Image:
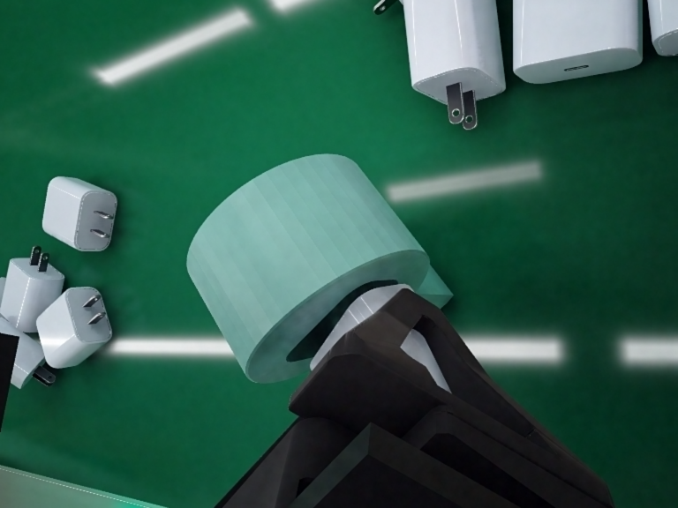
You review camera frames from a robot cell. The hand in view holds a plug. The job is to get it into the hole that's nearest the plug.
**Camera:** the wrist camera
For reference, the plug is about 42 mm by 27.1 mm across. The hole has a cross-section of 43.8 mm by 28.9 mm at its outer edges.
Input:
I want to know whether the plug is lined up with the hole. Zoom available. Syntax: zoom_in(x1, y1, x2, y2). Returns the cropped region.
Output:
zoom_in(230, 160, 500, 430)
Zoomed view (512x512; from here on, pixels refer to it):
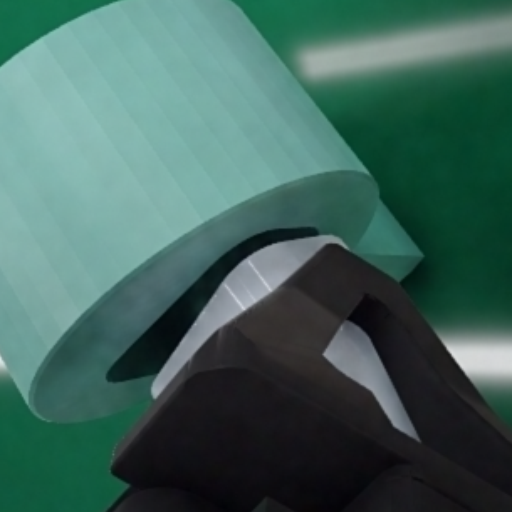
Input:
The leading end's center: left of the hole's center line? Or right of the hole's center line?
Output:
right
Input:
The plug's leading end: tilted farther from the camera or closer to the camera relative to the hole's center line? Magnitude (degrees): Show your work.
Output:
If it were straight, the plug would be seen about 74° from end-on
It's seen about 68° from end-on
Its back end leans 74 - 68 = 6° closer to the camera, so its leading end points farther from the camera
=> 6° farther
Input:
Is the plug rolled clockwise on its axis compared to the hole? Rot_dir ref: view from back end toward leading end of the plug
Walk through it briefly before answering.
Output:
Across its leading end, its midline runs from (190, 388) to (302, 234)
Matched to the hole, that would run from (175, 391) to (317, 234)
So it's rolled about 11° counterclockwise
=> no
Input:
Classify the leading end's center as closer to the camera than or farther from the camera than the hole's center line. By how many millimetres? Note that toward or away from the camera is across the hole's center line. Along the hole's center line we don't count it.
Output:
0.5 mm closer
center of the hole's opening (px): (213, 306)
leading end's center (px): (243, 316)
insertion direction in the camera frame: [-0.53, -0.75, 0.39]
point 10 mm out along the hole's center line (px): (244, 352)
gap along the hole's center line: 4.7 mm
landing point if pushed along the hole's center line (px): (228, 294)
